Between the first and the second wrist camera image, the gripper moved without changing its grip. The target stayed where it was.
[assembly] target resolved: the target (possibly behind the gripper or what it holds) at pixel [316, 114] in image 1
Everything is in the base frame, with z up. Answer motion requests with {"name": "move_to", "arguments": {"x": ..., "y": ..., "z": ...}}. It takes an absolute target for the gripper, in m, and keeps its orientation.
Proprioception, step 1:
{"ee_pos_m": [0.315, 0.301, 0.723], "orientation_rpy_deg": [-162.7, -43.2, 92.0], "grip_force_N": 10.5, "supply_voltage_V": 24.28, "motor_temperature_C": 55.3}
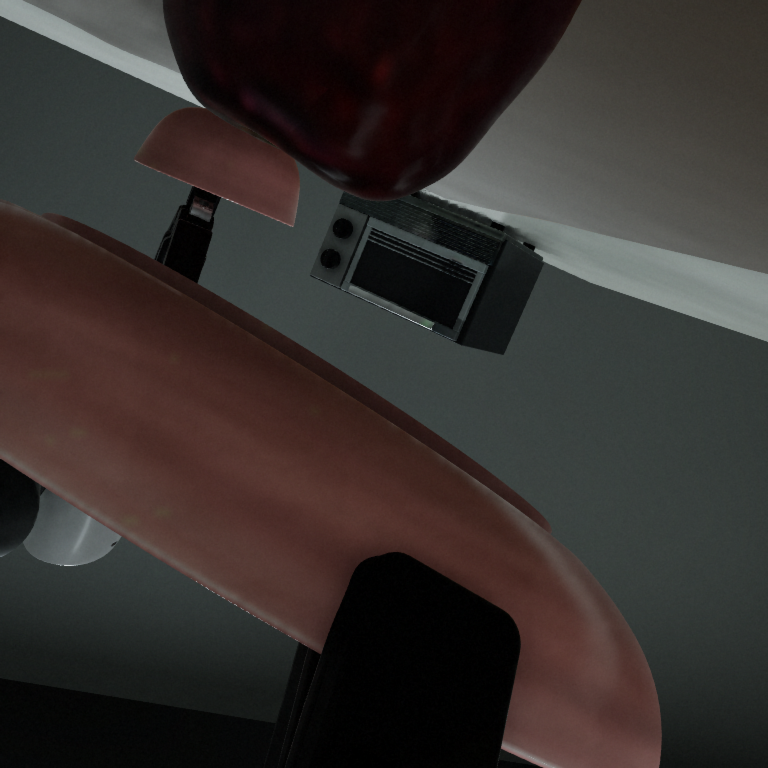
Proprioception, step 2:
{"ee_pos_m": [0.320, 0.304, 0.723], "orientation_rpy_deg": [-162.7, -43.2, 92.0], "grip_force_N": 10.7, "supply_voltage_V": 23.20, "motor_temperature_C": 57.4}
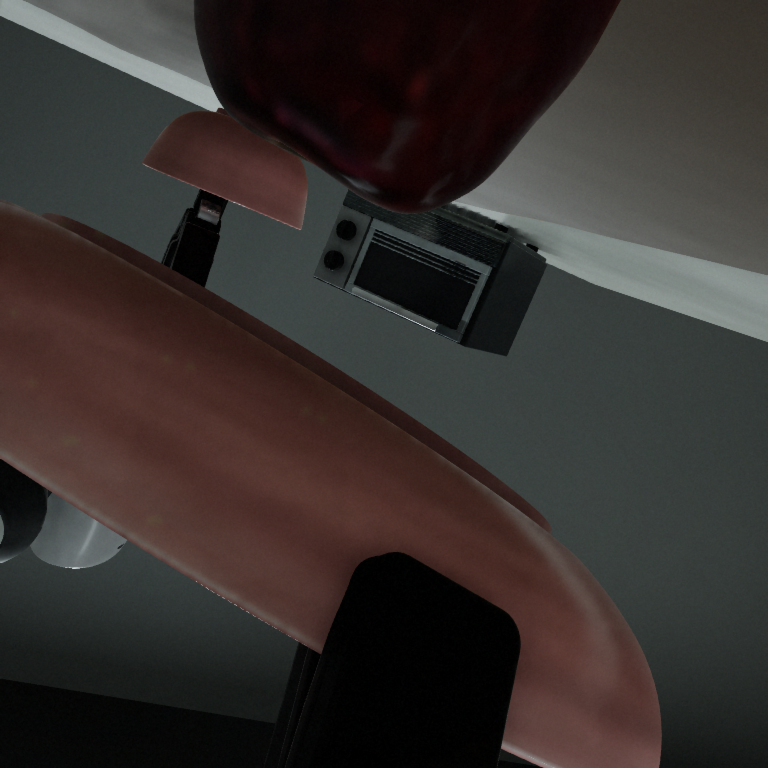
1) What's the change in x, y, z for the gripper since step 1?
[0.005, 0.003, 0.000]

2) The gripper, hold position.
{"name": "move_to", "arguments": {"x": 0.320, "y": 0.304, "z": 0.723}}
